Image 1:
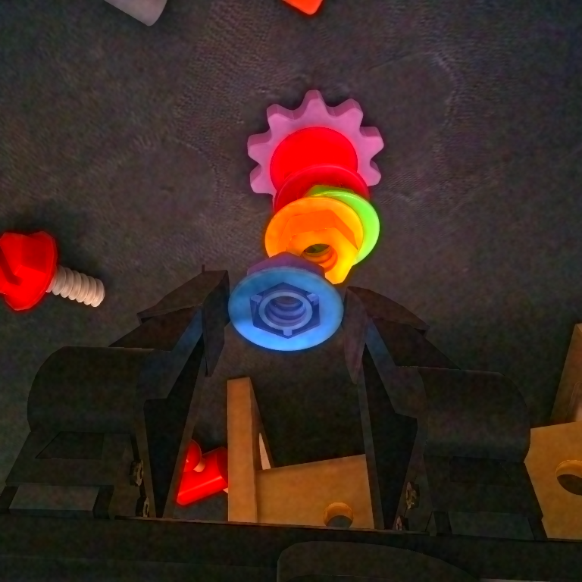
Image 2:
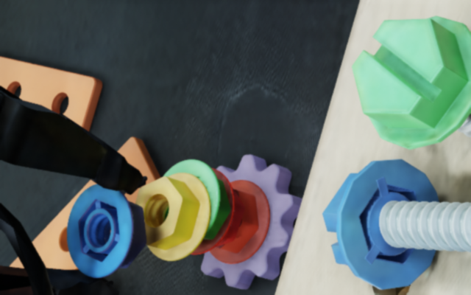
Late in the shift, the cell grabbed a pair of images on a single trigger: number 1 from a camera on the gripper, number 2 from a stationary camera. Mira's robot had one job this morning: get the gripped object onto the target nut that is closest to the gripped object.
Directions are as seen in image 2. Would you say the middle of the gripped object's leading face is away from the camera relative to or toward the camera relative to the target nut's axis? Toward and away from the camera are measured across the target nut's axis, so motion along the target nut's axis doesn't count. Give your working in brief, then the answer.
Image 2: leading end at [122, 232], target nut at [156, 210]
Image 1: leading end at [287, 284], target nut at [318, 259]
Let g be the gap along the axis, d the offset away from image 2's camera, and s the offset downward in image 2
s ≈ 11.4 mm
In image 2 it looks 9.6 mm out along the axis: 0.7 g + 0.71 d - 0.01 s = 9.6
In image 1 it looks 5.6 mm out along the axis: 0.63 g - 0.78 d - 0.03 s = 5.6
Solving: g = 11.9 mm, d = 2.0 mm
So: Away
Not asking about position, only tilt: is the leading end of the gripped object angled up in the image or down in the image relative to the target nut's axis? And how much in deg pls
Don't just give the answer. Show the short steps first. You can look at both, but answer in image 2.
Leading end at [122, 232]
10 mm back along its center line: [103, 230]
If it were straight, that would be at [103, 227]
The difference has a component of 3.2 px down in the image
At about 2.74 px/mm, that's 3.2 / 2.74 = 1.2 mm
Its rear end leans asin(1.2 / 10) = 7° that way, so its leading end points up in the image
So: Up, 7°
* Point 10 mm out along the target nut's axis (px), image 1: [322, 279]
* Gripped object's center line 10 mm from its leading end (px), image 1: [285, 306]
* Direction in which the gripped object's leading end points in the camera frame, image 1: [0.03, -0.67, 0.74]
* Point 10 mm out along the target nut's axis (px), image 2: [137, 205]
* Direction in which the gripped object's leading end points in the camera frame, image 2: [0.66, 0.12, 0.74]
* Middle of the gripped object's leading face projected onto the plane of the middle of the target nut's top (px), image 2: [144, 238]
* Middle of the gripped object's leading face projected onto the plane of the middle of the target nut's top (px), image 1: [284, 261]
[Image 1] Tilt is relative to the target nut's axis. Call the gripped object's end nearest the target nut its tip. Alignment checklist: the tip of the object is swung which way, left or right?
right
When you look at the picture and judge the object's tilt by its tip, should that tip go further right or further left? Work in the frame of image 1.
The tip should go further left.
